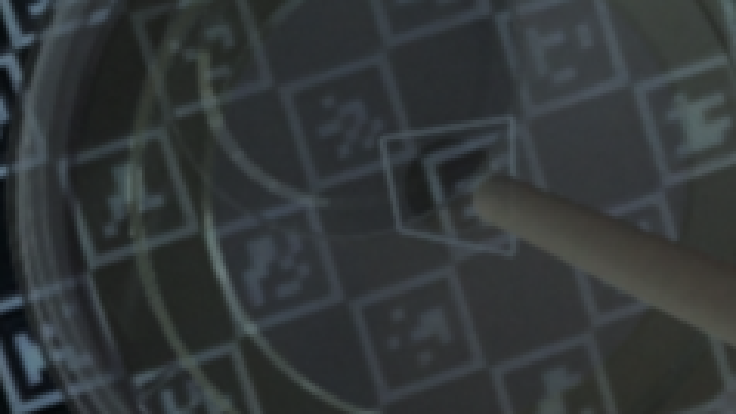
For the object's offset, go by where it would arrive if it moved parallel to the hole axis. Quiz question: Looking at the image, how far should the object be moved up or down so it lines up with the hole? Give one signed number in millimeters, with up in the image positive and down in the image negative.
+1 mm

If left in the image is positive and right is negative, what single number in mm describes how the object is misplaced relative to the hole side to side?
-4 mm

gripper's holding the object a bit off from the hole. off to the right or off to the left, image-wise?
to the right

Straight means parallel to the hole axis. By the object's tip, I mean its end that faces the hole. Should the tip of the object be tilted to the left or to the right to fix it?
The tip should be tilted to the right.

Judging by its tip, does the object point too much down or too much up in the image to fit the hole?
down

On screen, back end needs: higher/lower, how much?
Lower, 4°

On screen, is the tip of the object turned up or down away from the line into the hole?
down
